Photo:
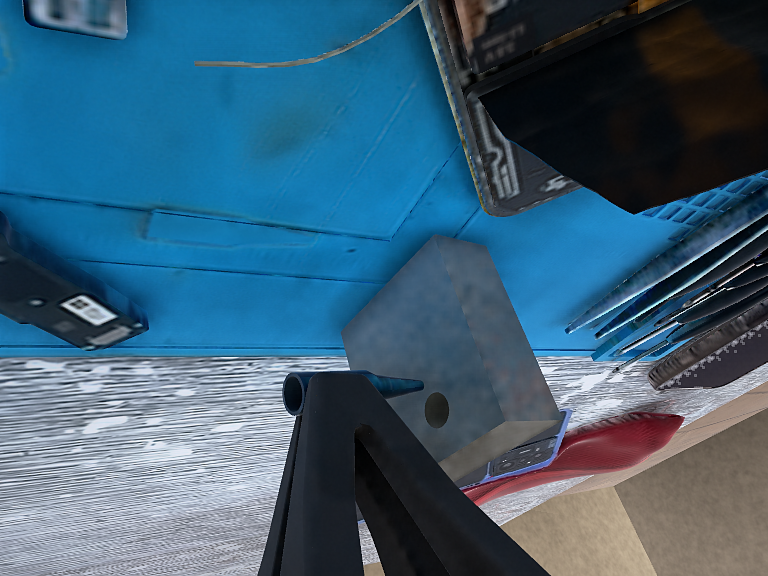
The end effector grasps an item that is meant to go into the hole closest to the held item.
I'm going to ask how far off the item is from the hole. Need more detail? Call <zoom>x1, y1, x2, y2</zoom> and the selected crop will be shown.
<zoom>330, 310, 490, 470</zoom>
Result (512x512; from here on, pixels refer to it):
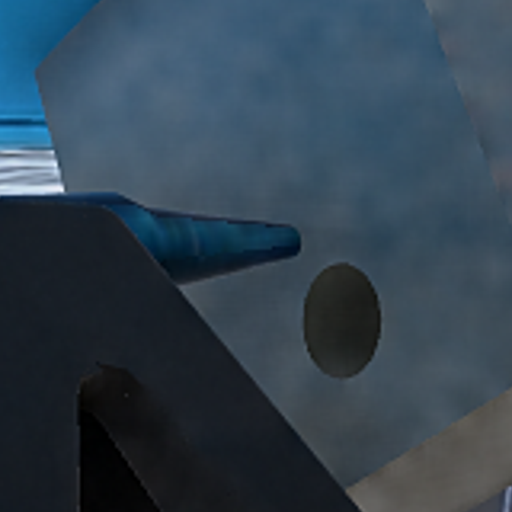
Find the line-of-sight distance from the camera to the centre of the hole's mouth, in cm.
15.7 cm
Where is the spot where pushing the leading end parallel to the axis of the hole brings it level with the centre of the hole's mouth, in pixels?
(305, 241)
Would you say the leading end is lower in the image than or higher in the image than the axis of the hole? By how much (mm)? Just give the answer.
Higher, 6.5 mm
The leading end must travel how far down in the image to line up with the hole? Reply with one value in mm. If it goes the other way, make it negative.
+6.5
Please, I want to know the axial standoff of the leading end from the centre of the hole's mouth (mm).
1.3 mm
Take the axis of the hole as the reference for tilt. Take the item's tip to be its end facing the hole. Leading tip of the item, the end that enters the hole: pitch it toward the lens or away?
Toward the lens
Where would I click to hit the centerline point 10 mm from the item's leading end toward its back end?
(203, 247)
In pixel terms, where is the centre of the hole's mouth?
(340, 321)
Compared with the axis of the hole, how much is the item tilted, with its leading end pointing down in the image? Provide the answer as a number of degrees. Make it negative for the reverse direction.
-4
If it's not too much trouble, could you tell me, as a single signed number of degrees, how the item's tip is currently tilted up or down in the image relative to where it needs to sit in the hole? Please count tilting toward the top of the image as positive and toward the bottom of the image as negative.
+4°
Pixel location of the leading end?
(293, 241)
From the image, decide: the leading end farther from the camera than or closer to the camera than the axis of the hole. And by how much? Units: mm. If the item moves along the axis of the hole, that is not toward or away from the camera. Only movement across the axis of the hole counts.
Farther, 4.4 mm
